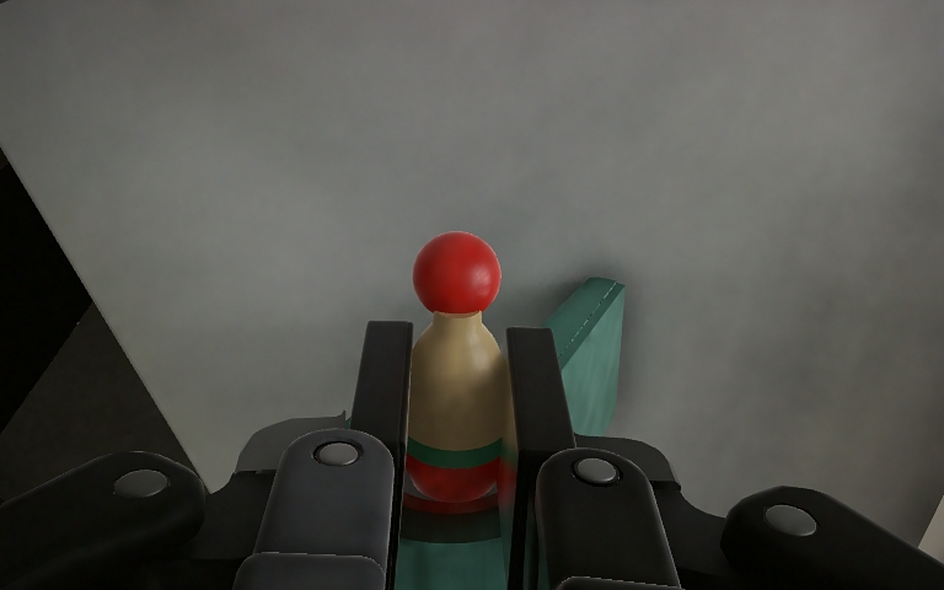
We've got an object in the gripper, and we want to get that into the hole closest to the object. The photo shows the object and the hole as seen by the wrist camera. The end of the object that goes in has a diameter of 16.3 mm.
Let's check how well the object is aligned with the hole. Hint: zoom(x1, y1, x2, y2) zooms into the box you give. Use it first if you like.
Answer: zoom(160, 10, 740, 590)
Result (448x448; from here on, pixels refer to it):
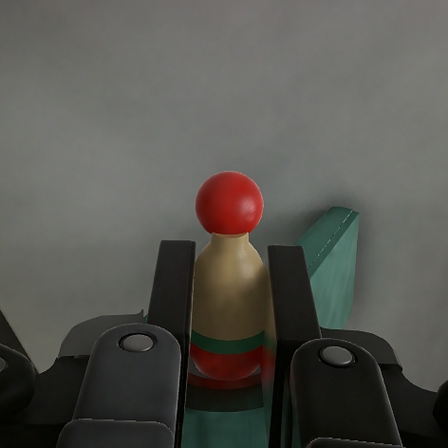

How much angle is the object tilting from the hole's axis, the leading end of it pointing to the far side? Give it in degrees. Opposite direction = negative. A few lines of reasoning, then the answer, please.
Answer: If it were straight, the object would be seen about 52° from end-on
It's seen about 52° from end-on
Its rear end leans 52 - 52 = 0°
Answer: 0

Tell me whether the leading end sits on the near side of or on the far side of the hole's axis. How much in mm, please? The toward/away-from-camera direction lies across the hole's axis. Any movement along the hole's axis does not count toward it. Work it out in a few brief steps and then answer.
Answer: Leading end at (227, 362), hole at (225, 344)
Gap along the axis ≈ 0.3 mm
Pushed straight in, it lands at (227, 363)
Its miss has a component of 19.3 px to the near side
Scale that way ≈ 3.14 px/mm
Offset = 19.3 / 3.14 = 6.1 mm
Answer: 6.1 mm to the near side

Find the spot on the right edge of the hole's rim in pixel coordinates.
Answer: (281, 343)

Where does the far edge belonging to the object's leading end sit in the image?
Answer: (226, 341)

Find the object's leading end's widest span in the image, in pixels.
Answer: 68

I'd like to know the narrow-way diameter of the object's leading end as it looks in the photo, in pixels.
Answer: 43

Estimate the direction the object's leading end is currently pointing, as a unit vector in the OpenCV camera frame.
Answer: [-0.03, 0.89, 0.46]

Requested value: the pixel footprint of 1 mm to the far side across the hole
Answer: 3.0

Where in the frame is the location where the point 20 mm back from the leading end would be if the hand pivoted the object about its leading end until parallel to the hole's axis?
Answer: (226, 273)

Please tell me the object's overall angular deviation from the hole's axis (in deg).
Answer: 1
